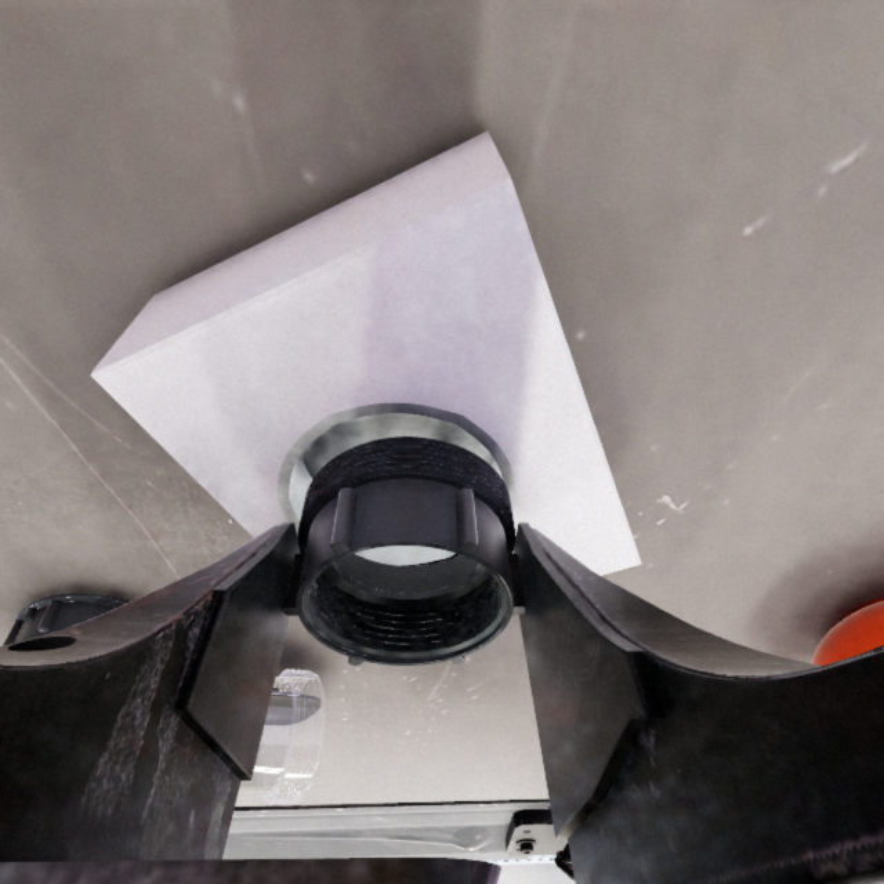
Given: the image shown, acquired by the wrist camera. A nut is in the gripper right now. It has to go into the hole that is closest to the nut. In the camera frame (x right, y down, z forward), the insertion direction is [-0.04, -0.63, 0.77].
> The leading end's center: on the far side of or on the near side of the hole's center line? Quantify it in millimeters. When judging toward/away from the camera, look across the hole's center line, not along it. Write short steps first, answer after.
Leading end at (409, 511), hole at (397, 498)
Gap along the axis ≈ 0.7 mm
Pushed straight in, it lands at (409, 509)
Its miss has a component of 10.9 px to the far side
Scale that way ≈ 2.54 px/mm
Offset = 10.9 / 2.54 = 4.3 mm
Answer: 4.3 mm to the far side
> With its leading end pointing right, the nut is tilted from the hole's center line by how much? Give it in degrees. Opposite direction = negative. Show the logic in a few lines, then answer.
Leading end at (409, 511)
30 mm back along its center line: (407, 604)
If it were straight, that would be at (409, 602)
The difference has a component of 1.9 px left
At about 4.2 px/mm, that's 1.9 / 4.2 = 0.5 mm
Its back end leans asin(0.5 / 30) = 1° that way, so its leading end points right
Answer: +1
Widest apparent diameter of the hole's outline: 216 px
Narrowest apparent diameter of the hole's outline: 152 px
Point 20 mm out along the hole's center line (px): (396, 555)
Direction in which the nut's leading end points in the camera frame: [-0.02, -0.65, 0.76]
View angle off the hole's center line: 45°
